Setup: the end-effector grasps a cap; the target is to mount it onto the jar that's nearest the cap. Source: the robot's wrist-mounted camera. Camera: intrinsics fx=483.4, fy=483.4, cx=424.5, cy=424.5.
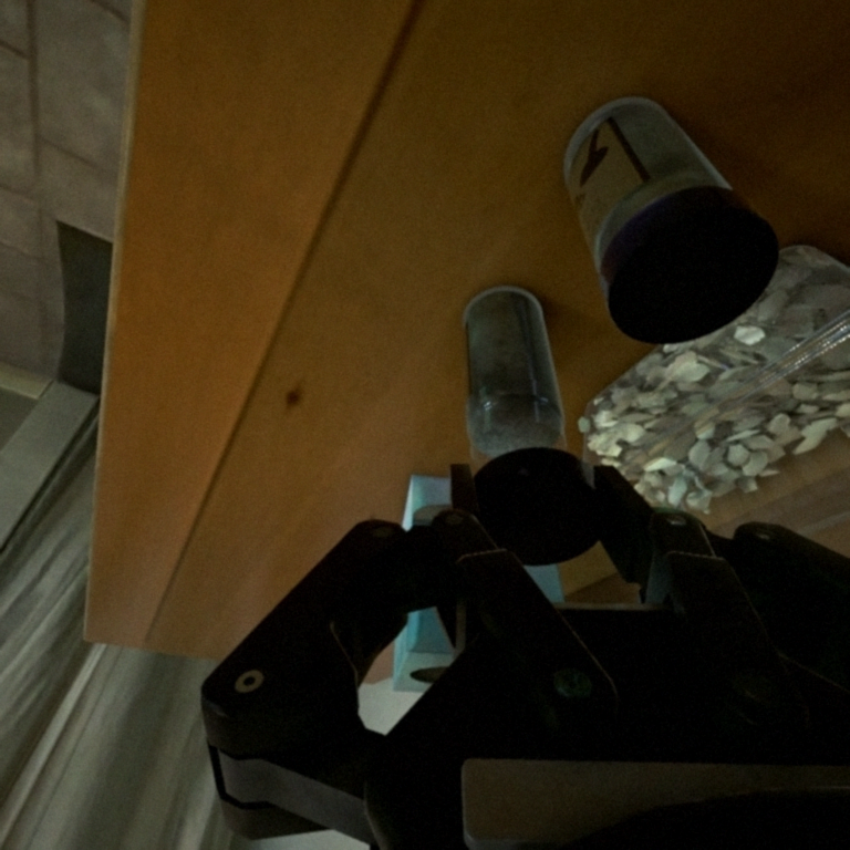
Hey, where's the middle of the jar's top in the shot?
[516, 436]
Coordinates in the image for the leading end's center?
[532, 496]
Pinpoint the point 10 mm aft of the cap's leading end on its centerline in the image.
[536, 518]
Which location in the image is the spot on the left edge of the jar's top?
[473, 441]
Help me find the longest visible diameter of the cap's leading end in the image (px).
133 px
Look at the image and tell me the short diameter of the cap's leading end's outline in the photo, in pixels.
91 px
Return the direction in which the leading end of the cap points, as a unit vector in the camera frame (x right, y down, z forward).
[0.07, -0.61, 0.79]
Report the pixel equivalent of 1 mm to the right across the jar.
2.4
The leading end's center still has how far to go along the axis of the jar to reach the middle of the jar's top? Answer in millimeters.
41.0 mm
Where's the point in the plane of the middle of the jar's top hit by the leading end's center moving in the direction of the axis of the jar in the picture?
[520, 407]
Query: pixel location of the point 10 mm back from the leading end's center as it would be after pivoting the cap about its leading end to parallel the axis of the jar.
[536, 522]
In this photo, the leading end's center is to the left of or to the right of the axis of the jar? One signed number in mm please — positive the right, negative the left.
3.2
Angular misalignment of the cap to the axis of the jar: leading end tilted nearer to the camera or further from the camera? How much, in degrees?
further, 13°
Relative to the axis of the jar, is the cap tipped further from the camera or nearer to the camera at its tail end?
nearer
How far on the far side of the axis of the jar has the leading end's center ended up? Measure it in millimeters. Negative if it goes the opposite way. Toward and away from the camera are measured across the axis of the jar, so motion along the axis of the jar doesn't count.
-17.9
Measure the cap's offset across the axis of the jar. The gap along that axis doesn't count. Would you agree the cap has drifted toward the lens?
Yes
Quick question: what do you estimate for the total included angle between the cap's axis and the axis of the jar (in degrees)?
13°
